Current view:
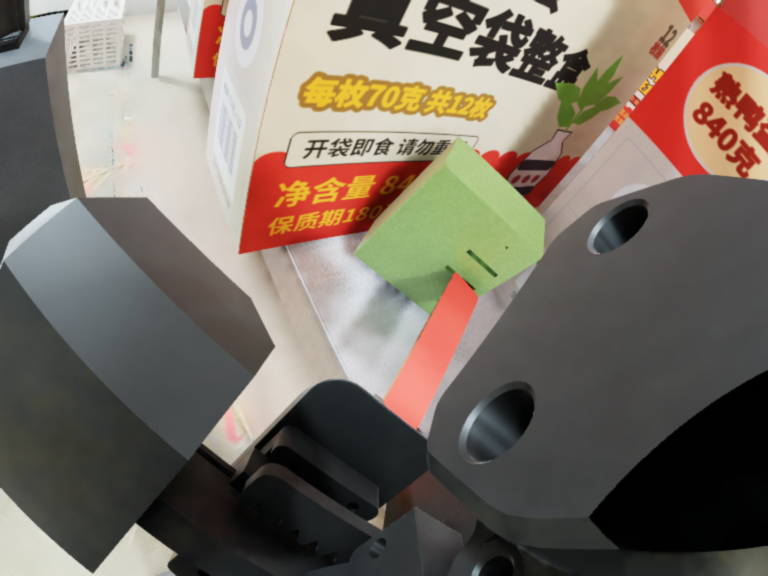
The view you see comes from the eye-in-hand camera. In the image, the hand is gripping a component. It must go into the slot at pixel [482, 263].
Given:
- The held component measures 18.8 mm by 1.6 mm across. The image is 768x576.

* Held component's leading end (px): (466, 284)
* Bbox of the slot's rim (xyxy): [465, 249, 498, 277]
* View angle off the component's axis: 44.2°
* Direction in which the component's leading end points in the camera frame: [0.45, -0.63, 0.63]
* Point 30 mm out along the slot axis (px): (470, 308)
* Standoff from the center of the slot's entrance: 4 mm
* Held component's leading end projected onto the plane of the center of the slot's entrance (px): (468, 279)
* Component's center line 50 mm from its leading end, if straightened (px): (441, 365)
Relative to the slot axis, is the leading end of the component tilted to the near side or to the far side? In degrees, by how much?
Far side, 0.6°
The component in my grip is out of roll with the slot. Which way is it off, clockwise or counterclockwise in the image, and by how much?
Clockwise, by 4.8°.
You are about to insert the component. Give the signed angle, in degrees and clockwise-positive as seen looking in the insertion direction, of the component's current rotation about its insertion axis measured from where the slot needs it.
+4.8°
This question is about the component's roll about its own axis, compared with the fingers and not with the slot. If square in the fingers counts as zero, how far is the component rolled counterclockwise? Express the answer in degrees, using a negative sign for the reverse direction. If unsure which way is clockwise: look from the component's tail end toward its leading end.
-5.0
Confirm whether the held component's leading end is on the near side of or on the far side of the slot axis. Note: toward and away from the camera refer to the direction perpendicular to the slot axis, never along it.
Far side
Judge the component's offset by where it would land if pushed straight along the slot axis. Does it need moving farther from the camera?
No.
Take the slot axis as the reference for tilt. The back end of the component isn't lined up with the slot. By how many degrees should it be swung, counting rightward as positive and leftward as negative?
+6.4°
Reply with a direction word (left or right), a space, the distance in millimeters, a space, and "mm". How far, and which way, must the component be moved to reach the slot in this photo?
right 5 mm
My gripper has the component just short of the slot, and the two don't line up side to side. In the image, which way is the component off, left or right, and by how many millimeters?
Left, 5 mm
